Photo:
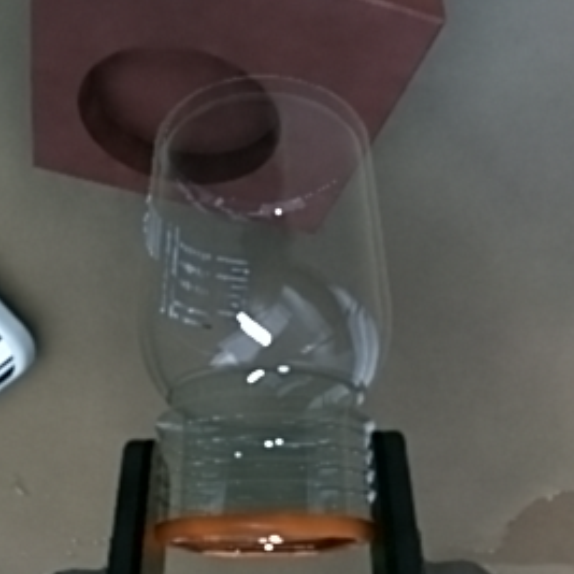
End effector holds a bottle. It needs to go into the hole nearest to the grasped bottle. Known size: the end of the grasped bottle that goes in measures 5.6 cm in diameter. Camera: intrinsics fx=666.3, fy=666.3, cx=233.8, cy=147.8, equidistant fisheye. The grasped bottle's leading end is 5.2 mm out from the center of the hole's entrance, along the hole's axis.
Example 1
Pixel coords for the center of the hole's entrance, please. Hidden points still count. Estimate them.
[177, 122]

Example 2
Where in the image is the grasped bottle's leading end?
[261, 145]

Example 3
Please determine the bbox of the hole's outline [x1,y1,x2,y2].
[77, 45, 280, 184]

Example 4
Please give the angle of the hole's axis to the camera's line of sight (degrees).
50 degrees

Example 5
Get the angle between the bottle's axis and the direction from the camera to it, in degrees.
49 degrees

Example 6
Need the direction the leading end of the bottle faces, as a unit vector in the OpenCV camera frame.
[0.01, -0.76, 0.65]

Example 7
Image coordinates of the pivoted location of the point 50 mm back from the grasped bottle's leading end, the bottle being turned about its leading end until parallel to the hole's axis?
[238, 317]

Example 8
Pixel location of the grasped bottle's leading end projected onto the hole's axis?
[173, 136]

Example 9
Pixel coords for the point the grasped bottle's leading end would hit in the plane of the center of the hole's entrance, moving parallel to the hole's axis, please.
[263, 130]

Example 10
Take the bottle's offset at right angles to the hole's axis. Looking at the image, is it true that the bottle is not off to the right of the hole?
No

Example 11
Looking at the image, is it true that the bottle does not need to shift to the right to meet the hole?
Yes

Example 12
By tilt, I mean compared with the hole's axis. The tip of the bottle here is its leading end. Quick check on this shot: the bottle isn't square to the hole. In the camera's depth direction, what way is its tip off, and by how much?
Away from the camera, 2°

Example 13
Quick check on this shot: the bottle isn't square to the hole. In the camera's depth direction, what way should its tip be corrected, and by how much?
Toward the camera, 2°

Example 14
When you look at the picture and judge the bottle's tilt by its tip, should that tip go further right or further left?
The tip should go further right.

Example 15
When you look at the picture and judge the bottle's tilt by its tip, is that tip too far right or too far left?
The tip is too far left.

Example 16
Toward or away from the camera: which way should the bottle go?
Away from the camera

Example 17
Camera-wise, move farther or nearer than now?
Farther

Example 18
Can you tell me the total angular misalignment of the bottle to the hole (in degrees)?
7 degrees
